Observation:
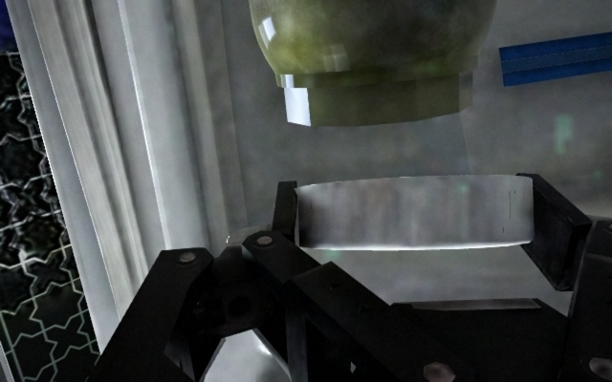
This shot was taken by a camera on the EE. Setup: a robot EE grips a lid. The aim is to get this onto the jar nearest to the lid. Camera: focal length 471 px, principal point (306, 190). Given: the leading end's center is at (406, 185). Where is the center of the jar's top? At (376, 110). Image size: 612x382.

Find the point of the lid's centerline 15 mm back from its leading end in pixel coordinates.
(408, 230)
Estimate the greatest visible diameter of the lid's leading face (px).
238 px
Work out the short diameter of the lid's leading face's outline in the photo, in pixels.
16 px
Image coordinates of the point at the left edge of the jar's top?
(288, 117)
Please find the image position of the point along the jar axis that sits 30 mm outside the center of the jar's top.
(380, 185)
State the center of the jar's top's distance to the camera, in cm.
18.3 cm
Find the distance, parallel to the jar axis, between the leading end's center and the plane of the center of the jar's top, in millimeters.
21 mm
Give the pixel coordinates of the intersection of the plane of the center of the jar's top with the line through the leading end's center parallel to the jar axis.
(404, 122)
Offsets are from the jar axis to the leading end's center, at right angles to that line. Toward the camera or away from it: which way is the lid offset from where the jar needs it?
Toward
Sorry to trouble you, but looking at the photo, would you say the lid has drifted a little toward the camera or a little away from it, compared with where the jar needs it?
toward
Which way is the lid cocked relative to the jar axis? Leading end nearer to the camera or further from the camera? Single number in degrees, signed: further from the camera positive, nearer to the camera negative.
22
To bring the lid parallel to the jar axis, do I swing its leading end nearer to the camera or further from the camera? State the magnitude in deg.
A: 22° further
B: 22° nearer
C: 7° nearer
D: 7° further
B
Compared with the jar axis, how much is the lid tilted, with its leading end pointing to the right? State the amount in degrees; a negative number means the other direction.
0
